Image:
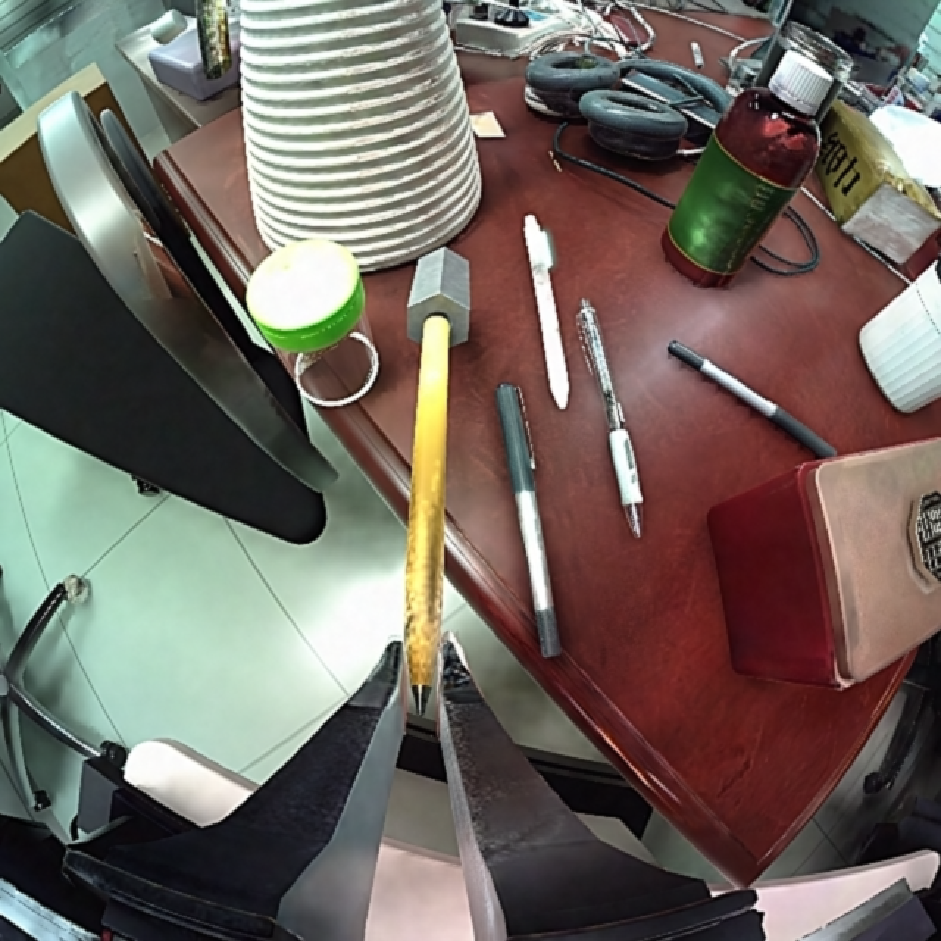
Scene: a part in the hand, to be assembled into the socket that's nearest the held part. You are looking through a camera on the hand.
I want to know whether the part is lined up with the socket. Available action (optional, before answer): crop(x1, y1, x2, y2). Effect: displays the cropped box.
crop(400, 250, 550, 400)
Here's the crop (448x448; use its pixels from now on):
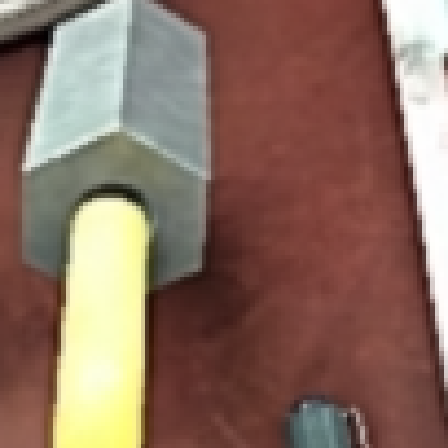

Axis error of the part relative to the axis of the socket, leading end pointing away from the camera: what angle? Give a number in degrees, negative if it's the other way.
-8

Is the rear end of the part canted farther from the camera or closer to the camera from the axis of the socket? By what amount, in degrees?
8° farther

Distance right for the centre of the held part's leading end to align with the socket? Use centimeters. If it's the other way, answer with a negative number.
0.04

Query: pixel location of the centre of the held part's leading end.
[110, 227]

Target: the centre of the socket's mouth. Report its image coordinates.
[114, 220]

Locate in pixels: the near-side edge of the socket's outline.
[117, 183]

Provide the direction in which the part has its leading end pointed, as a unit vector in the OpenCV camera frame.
[-0.01, -0.81, 0.58]

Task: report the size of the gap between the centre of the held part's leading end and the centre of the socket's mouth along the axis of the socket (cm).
0.27

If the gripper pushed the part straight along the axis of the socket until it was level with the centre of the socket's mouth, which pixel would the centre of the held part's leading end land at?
[111, 217]
